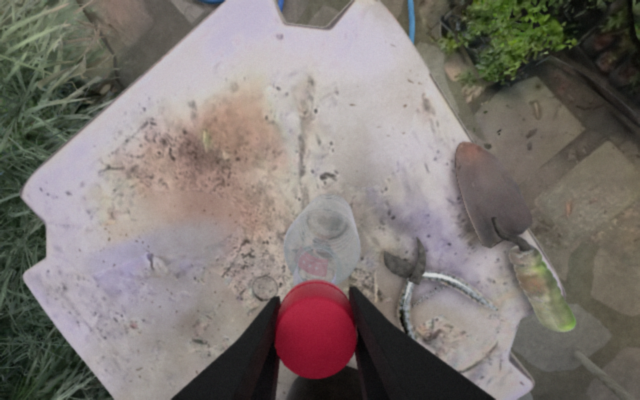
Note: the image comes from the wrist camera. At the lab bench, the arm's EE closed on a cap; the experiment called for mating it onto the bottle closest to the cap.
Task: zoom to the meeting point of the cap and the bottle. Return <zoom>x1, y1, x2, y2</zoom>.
<zoom>260, 240, 410, 390</zoom>
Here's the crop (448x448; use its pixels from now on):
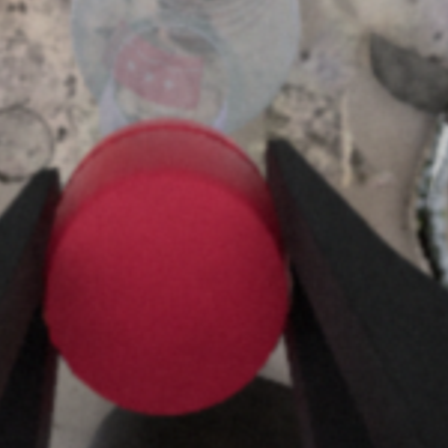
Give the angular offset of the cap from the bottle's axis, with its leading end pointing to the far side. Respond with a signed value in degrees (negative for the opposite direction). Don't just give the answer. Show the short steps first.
If it were straight, the cap would be seen about 34° from end-on
It's seen about 27° from end-on
Its rear end leans 34 - 27 = 7° to the near side, so its leading end points to the far side
So: 7
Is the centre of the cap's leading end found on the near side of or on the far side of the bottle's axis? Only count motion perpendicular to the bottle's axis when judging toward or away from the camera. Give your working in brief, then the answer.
Leading end at (166, 224), bottle at (161, 119)
Gap along the axis ≈ 33.9 mm
Pushed straight on, it lands at (184, 118)
Its miss has a component of 6.3 px to the near side
Scale that way ≈ 4.85 px/mm
Offset = 6.3 / 4.85 = 1.3 mm
So: near side
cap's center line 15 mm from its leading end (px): (166, 283)
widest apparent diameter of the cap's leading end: 217 px
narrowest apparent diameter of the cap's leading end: 212 px
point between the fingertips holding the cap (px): (164, 185)
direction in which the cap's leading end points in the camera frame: [-0.02, -0.02, 1.00]
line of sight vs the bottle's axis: 27°
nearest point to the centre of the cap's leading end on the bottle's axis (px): (136, 225)
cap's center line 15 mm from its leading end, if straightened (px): (154, 296)
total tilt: 9°
